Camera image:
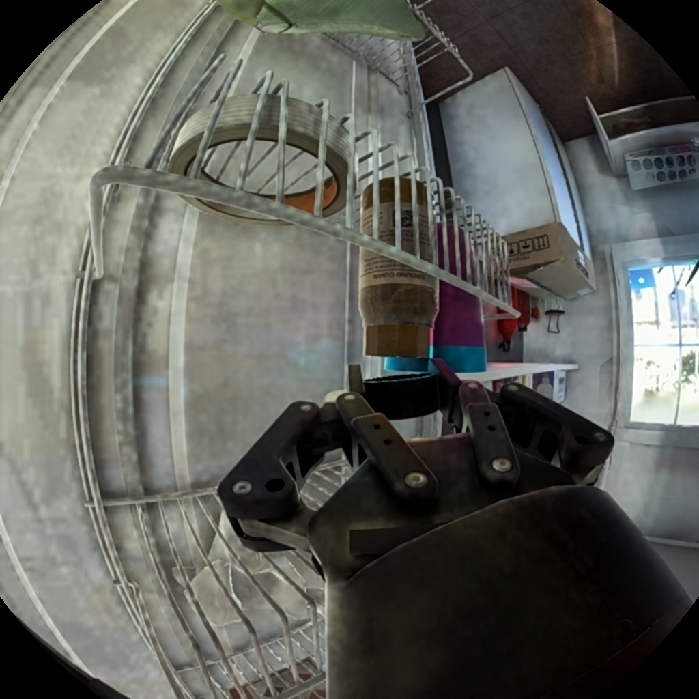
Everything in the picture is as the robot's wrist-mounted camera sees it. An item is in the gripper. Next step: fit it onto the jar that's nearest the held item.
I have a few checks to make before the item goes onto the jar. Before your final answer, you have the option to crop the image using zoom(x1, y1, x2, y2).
zoom(330, 310, 450, 430)
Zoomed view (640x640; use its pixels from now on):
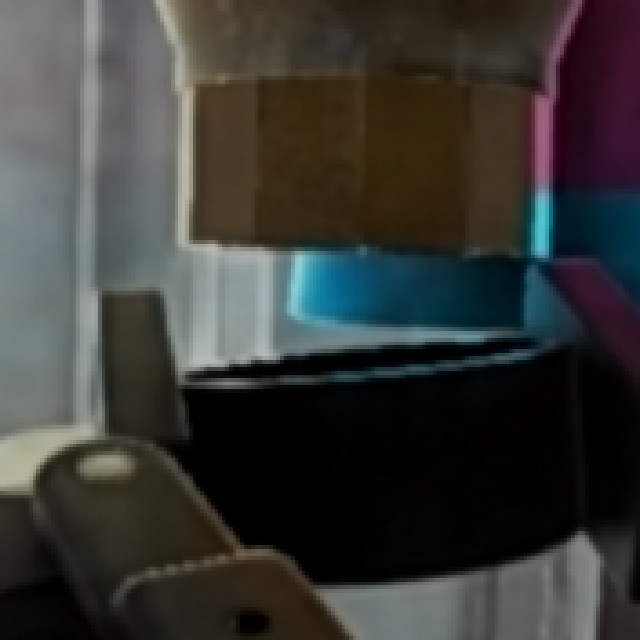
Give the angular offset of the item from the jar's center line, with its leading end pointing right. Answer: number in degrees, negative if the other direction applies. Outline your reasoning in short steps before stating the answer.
Leading end at [365, 359]
10 mm back along its center line: [373, 455]
If it were straight, that would be at [361, 455]
The difference has a component of 12.3 px right
At about 9.62 px/mm, that's 12.3 / 9.62 = 1.3 mm
Its tail end leans asin(1.3 / 10) = 7° that way, so its leading end points left
Answer: -7
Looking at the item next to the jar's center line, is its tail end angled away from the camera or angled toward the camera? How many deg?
0°
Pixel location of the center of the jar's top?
[364, 252]
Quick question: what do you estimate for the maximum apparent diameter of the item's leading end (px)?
421 px
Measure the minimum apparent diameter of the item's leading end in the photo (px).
28 px
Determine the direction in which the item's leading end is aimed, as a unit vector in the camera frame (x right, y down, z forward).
[-0.09, -0.99, 0.04]
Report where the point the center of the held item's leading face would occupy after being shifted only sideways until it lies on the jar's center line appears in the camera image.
[360, 360]
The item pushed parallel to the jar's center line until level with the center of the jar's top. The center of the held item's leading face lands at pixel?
[369, 252]
